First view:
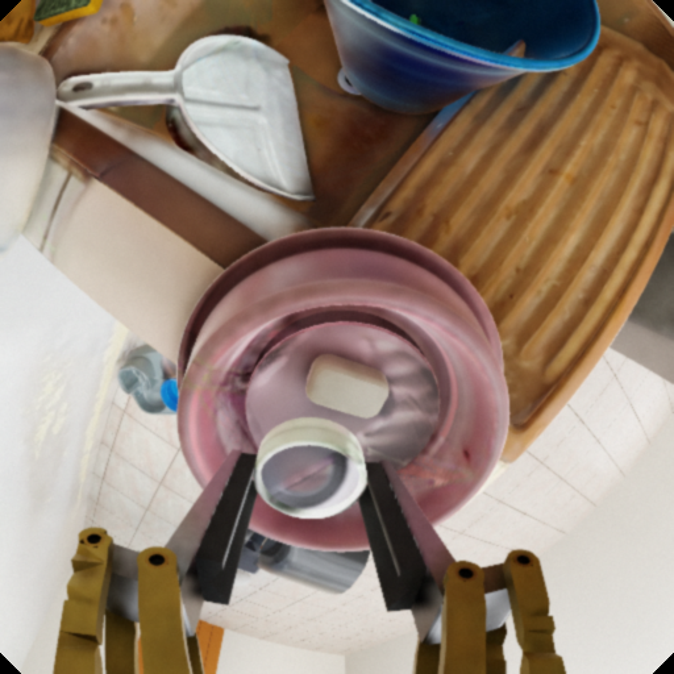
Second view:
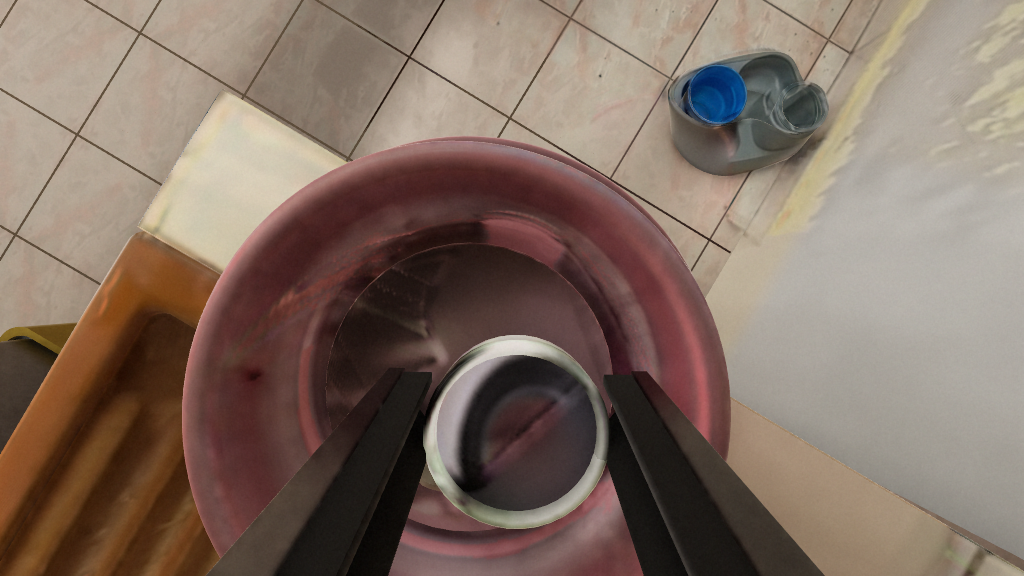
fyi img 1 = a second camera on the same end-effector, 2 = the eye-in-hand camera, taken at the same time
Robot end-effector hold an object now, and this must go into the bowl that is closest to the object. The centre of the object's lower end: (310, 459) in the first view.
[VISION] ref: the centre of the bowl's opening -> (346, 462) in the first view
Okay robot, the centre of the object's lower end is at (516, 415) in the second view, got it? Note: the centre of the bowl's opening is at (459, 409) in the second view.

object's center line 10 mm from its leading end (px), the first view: (310, 474)
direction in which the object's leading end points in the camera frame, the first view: [-0.05, -0.30, 0.95]
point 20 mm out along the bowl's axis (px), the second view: (450, 433)
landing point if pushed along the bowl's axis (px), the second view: (515, 413)
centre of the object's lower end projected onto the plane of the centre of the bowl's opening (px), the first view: (310, 457)
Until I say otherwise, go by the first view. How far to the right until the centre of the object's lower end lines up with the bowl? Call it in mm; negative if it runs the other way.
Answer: 16.6
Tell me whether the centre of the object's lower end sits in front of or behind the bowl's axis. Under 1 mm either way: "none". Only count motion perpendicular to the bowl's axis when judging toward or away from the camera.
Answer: in front
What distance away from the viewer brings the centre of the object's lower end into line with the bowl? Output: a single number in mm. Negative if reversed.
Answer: 3.0
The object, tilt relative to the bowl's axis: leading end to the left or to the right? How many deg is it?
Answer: 1.2° left
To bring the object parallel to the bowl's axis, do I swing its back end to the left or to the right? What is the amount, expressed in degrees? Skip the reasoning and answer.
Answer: 1.2° left
